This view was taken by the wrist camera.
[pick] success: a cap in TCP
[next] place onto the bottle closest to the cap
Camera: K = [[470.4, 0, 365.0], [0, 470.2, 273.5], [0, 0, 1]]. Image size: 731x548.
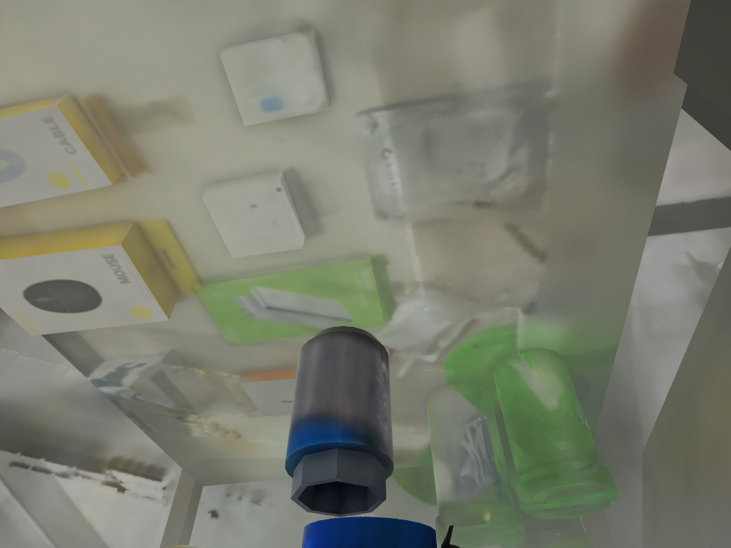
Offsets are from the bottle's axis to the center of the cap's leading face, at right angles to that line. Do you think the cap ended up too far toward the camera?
Yes
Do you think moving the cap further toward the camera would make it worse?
Yes
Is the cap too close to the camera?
Yes.
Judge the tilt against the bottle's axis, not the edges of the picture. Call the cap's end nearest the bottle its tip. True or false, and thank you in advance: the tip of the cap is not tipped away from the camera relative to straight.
True
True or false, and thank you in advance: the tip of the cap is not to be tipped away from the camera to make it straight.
False
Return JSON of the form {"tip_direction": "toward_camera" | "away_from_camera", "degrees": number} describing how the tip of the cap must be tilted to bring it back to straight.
{"tip_direction": "away_from_camera", "degrees": 7}
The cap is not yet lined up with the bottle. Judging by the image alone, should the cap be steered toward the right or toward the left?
Toward the left
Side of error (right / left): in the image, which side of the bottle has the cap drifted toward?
Right
